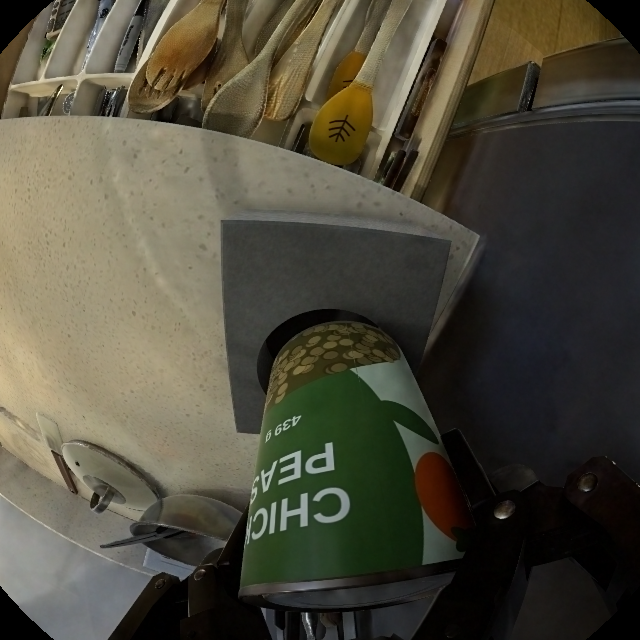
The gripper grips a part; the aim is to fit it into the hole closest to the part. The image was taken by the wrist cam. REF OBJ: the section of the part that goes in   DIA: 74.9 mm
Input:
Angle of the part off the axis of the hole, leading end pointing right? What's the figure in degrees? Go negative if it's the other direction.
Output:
1
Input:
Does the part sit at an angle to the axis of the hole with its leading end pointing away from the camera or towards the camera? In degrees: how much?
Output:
0 deg
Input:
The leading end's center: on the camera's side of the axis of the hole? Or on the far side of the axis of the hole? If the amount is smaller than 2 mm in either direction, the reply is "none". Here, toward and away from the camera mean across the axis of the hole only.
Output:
far side
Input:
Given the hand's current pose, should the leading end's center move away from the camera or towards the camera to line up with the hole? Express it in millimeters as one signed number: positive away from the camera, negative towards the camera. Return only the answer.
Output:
-4.9
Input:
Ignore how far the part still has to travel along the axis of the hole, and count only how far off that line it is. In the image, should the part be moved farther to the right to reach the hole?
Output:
No
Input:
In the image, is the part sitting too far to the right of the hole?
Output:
Yes
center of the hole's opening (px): (326, 372)
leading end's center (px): (339, 380)
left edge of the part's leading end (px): (273, 388)
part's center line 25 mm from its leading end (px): (343, 413)
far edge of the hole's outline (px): (334, 419)
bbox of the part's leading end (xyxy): [271, 320, 405, 425]
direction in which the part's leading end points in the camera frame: [-0.03, -0.46, 0.89]
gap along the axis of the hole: 2.6 mm
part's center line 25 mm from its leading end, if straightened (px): (345, 412)
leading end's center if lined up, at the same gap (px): (326, 375)
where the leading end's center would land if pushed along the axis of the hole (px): (339, 377)
